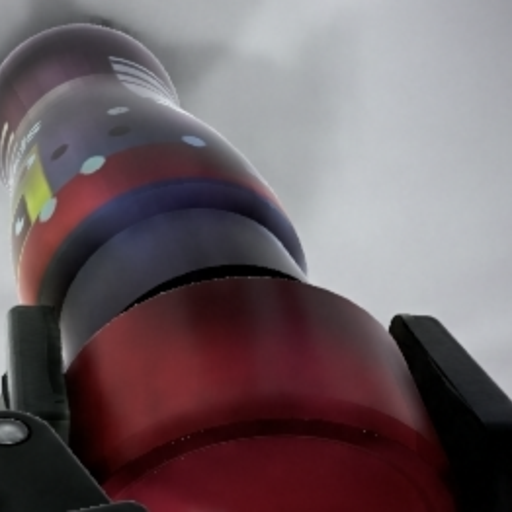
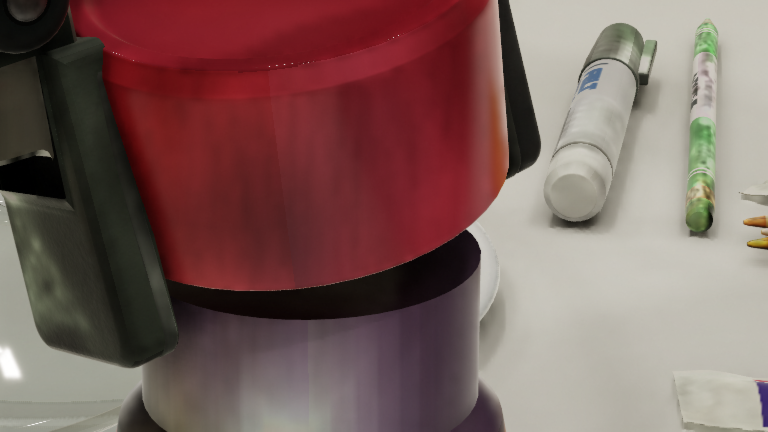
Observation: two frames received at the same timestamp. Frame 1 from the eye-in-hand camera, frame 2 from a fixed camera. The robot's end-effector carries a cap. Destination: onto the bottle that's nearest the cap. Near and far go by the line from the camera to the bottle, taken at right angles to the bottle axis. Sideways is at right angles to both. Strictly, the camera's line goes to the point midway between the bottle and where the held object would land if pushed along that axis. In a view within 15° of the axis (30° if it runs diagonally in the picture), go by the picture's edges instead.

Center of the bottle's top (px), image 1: [212, 380]
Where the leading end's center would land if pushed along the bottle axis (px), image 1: [208, 377]
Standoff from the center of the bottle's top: 9.8 mm
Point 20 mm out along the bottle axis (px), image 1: [256, 465]
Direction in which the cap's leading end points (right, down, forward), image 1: [0.02, -0.54, 0.84]
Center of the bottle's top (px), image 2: [308, 252]
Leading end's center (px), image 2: [299, 176]
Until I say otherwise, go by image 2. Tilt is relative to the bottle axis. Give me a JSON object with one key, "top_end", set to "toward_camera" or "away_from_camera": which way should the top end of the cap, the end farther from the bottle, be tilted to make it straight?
{"top_end": "away_from_camera"}
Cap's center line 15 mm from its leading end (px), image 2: [285, 64]
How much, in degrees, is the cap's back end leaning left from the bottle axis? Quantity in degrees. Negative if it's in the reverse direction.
+6
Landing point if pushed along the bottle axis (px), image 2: [300, 252]
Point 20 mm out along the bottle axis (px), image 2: [306, 94]
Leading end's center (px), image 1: [228, 416]
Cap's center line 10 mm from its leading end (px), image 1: [238, 465]
